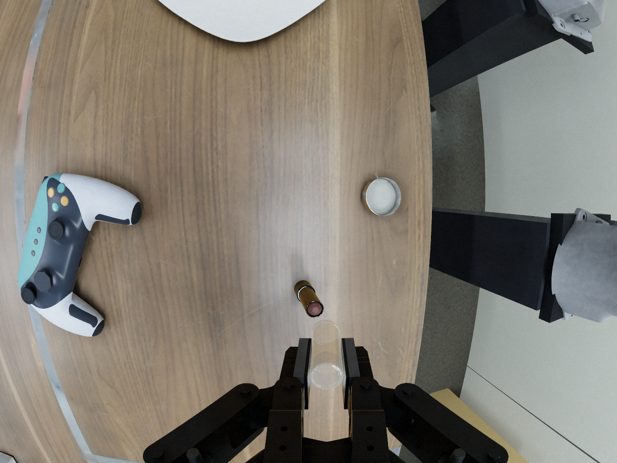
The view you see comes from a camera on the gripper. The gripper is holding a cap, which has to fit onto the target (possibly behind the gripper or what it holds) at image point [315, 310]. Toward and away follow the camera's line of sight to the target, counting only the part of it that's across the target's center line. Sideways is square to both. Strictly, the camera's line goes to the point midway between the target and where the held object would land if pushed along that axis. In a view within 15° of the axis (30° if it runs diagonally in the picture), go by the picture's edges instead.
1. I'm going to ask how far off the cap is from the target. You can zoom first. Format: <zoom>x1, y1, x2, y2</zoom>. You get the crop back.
<zoom>270, 290, 370, 390</zoom>
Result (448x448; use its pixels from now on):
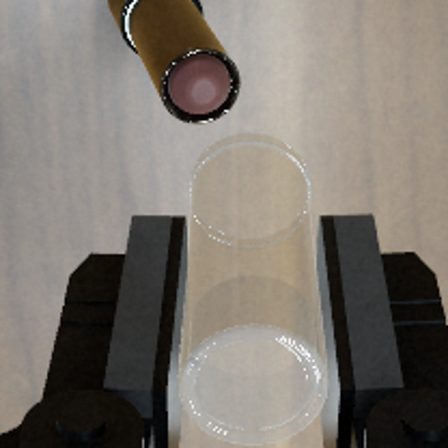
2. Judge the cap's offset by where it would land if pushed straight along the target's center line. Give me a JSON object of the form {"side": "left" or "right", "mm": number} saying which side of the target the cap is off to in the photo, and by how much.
{"side": "left", "mm": 1.4}
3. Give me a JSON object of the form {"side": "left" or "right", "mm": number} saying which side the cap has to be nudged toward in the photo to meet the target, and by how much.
{"side": "right", "mm": 1.4}
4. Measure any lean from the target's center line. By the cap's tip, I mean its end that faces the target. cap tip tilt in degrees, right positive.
12
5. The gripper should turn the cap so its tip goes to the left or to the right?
So the tip goes to the left.
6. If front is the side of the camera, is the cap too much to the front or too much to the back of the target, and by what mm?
Too much to the front, 4.0 mm.
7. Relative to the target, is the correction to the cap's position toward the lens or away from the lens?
Away from the lens
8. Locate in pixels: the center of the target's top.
(204, 92)
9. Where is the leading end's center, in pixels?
(249, 186)
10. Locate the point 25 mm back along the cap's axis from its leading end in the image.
(251, 270)
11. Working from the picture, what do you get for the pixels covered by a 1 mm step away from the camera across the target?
5.0
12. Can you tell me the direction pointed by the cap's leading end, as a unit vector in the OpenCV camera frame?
[0.04, -0.14, 0.99]
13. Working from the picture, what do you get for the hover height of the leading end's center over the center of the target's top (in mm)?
46.7
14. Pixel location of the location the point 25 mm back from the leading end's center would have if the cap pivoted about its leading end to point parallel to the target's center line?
(294, 263)
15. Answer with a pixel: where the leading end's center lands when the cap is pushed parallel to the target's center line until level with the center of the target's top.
(187, 79)
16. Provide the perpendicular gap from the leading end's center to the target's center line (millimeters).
4.2
